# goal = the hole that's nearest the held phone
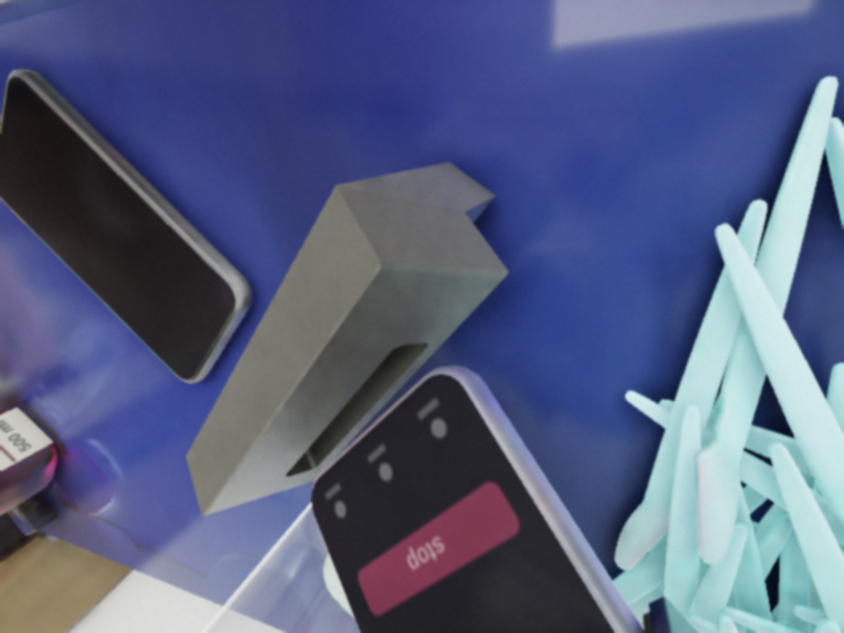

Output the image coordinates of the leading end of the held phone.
(375, 425)
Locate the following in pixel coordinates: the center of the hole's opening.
(348, 418)
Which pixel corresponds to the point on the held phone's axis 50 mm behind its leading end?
(457, 589)
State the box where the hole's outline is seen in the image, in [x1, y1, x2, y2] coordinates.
[282, 342, 431, 478]
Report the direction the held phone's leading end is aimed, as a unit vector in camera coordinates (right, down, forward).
[-0.48, -0.77, 0.43]
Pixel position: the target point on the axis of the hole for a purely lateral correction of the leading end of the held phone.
(359, 441)
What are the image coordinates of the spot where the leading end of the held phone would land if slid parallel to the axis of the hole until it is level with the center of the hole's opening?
(364, 401)
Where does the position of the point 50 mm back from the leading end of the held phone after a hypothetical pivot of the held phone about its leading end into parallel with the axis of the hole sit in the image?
(454, 590)
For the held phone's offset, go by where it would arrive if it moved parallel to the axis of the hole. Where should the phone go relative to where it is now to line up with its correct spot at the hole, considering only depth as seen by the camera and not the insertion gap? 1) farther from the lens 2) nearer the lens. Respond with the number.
1
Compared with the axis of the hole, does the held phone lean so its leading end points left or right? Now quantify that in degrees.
Left, 1 degree
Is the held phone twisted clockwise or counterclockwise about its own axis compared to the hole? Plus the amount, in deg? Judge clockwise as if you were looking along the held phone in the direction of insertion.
Clockwise, 8 degrees
